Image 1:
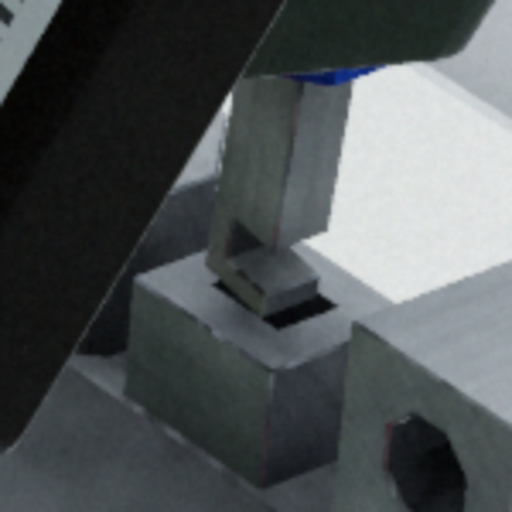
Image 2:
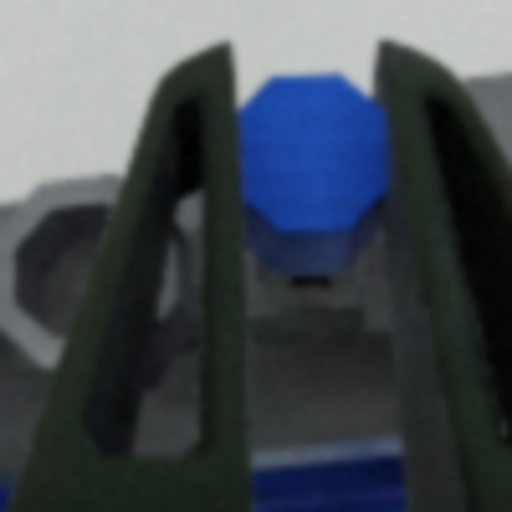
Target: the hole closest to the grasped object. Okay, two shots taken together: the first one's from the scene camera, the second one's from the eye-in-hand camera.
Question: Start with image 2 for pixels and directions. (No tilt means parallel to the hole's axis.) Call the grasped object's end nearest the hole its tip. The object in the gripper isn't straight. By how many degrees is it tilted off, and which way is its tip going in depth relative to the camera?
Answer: 4°, tip away from the camera
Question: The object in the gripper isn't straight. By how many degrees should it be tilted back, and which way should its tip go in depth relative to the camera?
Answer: 4°, tip toward the camera
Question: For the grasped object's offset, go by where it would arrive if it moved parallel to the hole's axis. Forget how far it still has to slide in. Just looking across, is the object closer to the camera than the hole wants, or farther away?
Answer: closer
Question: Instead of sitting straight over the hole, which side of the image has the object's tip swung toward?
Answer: Left
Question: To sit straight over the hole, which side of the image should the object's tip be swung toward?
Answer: Right
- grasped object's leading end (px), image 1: [260, 282]
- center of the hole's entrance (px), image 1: [274, 295]
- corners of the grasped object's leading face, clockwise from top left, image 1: [202, 266], [259, 244], [318, 298], [261, 320]
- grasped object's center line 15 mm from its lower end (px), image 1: [284, 137]
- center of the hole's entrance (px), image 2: [287, 252]
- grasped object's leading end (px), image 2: [298, 267]
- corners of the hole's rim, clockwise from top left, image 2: [252, 232], [319, 224], [324, 273], [256, 281]
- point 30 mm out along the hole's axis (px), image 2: [256, 169]
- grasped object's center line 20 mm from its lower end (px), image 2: [303, 220]
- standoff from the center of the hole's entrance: 3.1 mm
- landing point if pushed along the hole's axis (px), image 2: [301, 274]
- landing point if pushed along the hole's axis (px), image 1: [257, 314]
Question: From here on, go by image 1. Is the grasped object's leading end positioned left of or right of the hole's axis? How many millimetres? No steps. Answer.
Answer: 1.3 mm left
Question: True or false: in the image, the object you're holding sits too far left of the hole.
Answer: True
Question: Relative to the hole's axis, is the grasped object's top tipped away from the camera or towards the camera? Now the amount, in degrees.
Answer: 7 degrees towards
